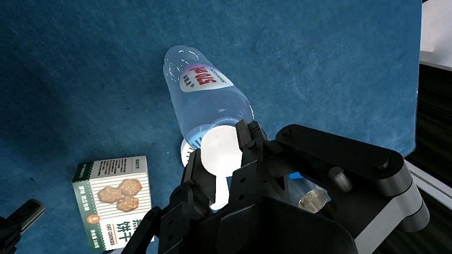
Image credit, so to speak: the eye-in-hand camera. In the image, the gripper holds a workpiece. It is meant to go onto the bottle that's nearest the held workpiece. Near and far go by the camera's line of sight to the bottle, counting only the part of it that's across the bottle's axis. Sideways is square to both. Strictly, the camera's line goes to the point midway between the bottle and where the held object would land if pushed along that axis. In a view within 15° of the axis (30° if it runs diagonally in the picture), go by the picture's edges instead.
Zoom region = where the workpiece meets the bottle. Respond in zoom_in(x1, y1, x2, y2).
zoom_in(180, 80, 280, 180)
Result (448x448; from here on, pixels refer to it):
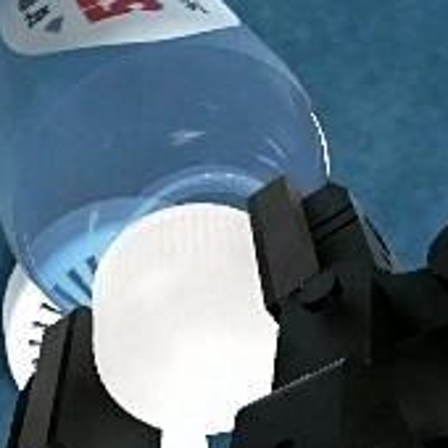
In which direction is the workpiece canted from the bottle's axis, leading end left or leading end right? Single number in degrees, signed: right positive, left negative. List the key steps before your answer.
Leading end at [197, 295]
10 mm back along its center line: [201, 332]
If it were straight, that would be at [216, 330]
The difference has a component of 14.4 px left
At about 6.9 px/mm, that's 14.4 / 6.9 = 2.1 mm
Its back end leans asin(2.1 / 10) = 12° that way, so its leading end points right
=> 12
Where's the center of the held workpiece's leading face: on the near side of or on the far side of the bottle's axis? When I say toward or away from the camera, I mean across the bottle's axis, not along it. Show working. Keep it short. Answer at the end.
Leading end at [197, 295], bottle at [206, 260]
Gap along the axis ≈ 12.6 mm
Pushed straight on, it lands at [175, 256]
Its miss has a component of 18.9 px to the near side
Scale that way ≈ 5.14 px/mm
Offset = 18.9 / 5.14 = 3.7 mm
=> near side
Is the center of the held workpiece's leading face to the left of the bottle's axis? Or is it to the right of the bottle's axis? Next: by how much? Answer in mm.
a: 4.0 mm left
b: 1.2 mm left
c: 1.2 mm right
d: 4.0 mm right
a
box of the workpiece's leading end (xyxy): [93, 203, 301, 380]
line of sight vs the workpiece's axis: 32°
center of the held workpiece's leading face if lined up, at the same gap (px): [229, 299]
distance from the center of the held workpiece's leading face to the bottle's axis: 5.4 mm
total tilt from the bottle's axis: 13°
